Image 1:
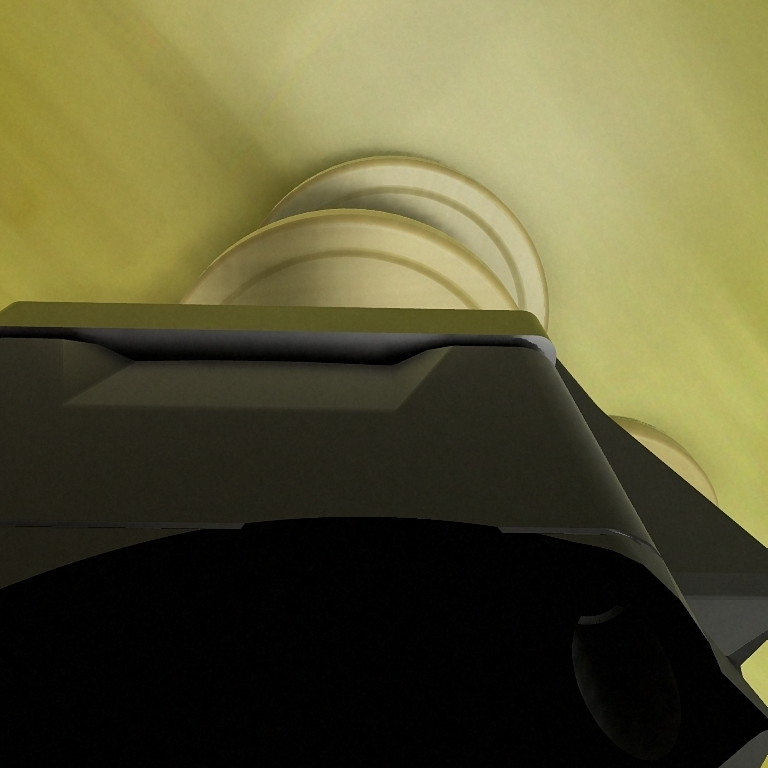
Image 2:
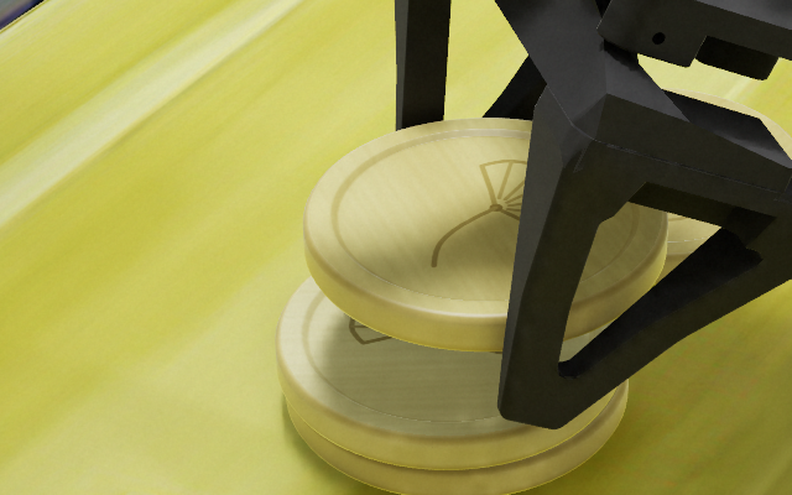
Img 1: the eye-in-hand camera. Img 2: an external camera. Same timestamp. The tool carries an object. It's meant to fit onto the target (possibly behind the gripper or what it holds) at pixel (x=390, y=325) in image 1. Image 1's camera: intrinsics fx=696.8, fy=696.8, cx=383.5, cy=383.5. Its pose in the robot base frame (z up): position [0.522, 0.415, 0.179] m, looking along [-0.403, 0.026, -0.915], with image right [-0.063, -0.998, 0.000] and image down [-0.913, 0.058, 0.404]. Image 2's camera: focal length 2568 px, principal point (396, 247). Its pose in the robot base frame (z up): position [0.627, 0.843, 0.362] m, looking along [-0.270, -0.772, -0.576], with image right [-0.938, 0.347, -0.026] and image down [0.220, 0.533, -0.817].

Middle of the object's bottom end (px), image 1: (351, 392)
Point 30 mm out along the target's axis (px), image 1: (392, 373)
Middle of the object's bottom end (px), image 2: (485, 247)
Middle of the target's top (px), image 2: (448, 328)
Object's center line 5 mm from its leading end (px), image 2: (485, 227)
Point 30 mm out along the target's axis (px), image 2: (446, 217)
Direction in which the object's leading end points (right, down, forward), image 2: [0.02, 0.82, 0.57]
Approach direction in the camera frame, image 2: [0.03, 0.82, 0.58]
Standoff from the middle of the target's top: 27 mm
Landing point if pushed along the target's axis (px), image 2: (485, 346)
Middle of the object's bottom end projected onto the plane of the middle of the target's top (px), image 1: (355, 347)

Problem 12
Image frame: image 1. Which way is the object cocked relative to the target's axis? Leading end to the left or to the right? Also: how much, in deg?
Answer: Left, 1°

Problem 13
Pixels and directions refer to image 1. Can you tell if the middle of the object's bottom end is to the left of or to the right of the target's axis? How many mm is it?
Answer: Left, 8 mm

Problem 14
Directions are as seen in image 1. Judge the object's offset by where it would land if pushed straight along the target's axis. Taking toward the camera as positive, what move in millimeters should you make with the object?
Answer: 6 mm

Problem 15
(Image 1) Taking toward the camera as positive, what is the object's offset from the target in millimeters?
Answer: -6 mm

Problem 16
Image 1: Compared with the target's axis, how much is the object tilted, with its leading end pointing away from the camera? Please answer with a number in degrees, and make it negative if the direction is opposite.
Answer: 0

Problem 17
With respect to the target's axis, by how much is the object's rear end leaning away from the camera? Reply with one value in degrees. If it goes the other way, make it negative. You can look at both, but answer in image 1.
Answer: 0
